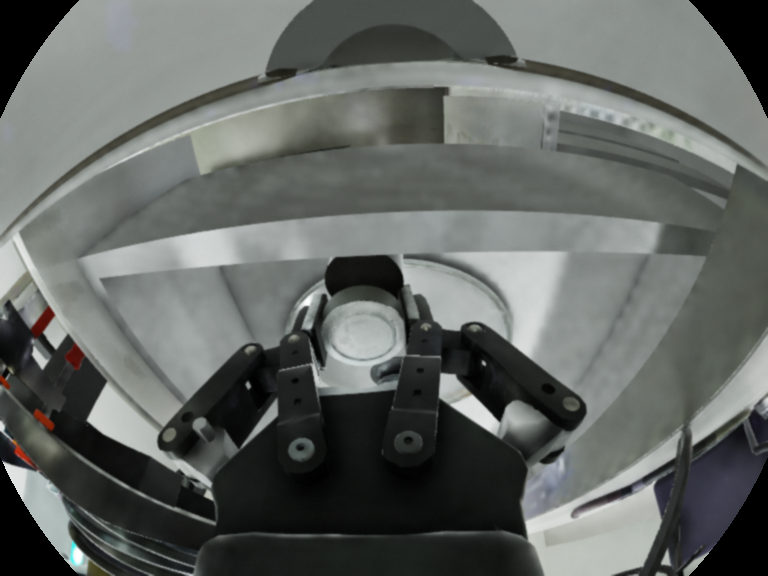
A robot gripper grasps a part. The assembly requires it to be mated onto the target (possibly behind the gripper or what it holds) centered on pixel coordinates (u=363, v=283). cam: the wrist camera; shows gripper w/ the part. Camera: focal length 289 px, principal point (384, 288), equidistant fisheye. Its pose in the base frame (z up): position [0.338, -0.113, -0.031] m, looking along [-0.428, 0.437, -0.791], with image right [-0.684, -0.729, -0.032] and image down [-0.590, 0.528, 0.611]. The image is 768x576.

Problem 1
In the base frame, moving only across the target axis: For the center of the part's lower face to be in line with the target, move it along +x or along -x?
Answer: +x

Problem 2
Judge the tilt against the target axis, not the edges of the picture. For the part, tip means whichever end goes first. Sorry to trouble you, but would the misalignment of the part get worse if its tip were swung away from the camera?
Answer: Yes

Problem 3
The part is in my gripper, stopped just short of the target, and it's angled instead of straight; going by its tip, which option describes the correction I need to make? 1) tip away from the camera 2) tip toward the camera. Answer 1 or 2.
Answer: 2

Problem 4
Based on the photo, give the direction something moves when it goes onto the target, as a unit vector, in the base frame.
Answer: [0.00, 0.00, -1.00]

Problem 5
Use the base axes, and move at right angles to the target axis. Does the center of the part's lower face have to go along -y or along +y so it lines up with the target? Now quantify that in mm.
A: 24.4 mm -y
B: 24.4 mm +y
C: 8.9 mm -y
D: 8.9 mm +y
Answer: C

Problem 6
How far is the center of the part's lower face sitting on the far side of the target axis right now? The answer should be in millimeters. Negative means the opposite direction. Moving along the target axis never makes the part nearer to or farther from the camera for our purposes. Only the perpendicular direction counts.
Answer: +12.9

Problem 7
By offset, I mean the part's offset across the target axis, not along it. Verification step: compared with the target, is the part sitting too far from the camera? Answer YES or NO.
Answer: YES

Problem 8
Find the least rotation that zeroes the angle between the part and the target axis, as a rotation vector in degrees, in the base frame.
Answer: [-8, 1, 0]

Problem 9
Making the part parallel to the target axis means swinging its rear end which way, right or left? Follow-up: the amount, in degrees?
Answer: Left, 6 degrees

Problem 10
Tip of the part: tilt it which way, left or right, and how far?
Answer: 6° to the right

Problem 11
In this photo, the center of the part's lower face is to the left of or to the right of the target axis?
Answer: Right

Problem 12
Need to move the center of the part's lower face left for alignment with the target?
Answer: Yes

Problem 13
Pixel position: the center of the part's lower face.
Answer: (363, 319)

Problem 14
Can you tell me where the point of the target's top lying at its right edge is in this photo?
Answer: (403, 288)

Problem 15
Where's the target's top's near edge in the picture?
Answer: (368, 248)

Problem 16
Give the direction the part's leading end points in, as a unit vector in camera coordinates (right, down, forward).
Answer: [-0.08, -0.54, 0.84]

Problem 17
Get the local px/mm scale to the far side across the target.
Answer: 1.6

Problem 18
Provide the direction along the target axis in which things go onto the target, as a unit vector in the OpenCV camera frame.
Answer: [0.03, -0.61, 0.79]

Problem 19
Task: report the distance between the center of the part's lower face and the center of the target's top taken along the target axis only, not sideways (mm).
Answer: 12.7 mm

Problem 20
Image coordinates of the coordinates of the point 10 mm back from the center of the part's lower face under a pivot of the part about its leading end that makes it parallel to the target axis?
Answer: (361, 334)

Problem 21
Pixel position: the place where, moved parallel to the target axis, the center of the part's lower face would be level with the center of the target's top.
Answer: (365, 303)

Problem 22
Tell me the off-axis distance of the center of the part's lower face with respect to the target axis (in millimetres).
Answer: 13.0 mm
